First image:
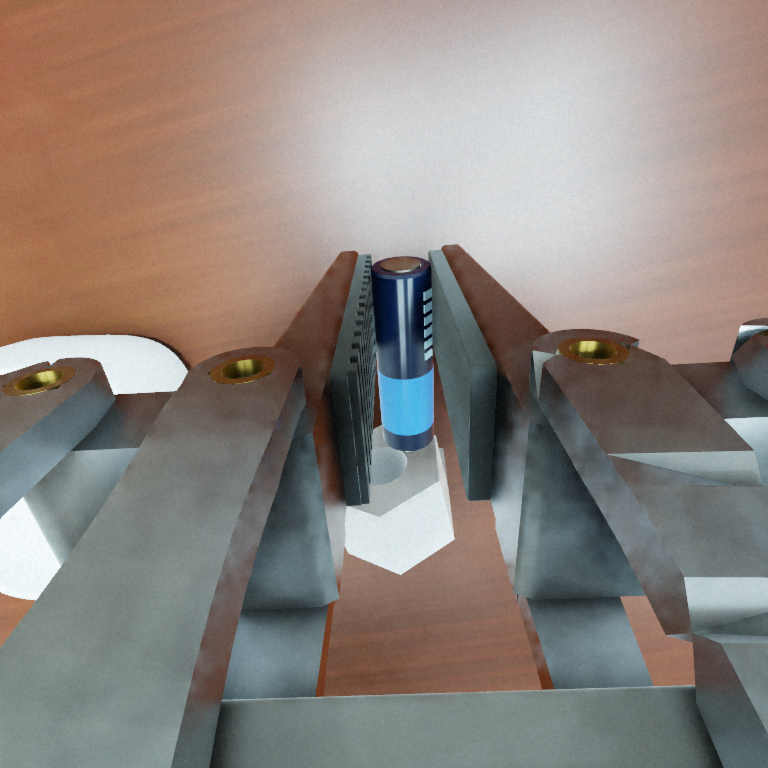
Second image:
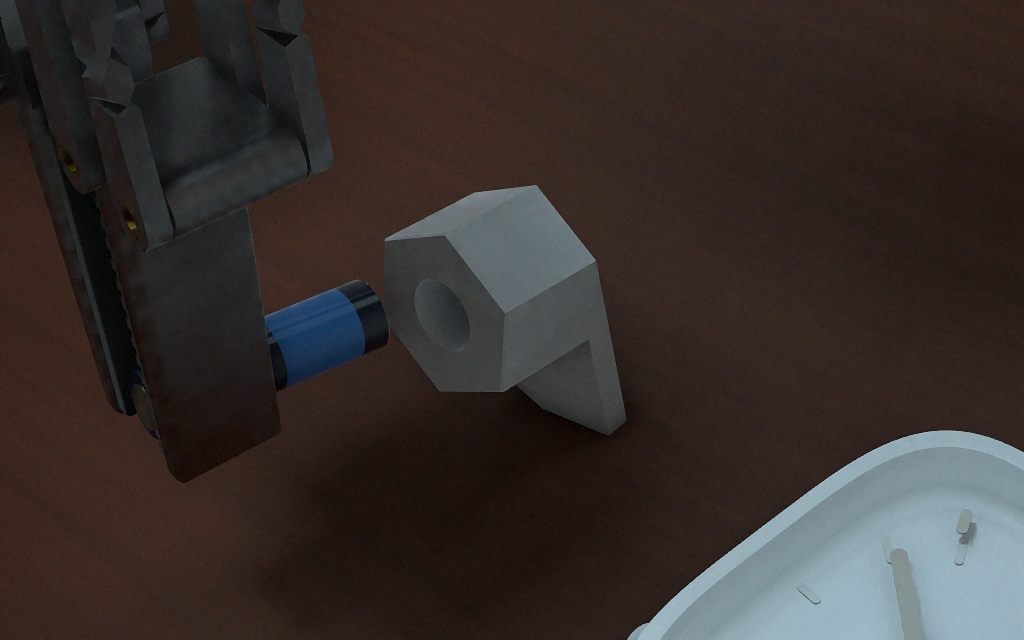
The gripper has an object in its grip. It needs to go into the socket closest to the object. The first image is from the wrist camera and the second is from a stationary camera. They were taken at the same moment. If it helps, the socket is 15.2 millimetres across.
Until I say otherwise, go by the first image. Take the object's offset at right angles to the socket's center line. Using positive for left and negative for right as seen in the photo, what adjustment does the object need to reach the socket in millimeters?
+9.5 mm

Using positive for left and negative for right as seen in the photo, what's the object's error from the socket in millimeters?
-9.5 mm

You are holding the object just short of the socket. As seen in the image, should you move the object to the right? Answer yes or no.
No

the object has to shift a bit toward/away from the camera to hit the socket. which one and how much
away, 2.1 mm

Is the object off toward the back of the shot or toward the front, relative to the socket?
Toward the front

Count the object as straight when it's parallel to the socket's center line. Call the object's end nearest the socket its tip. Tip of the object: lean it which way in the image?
Right
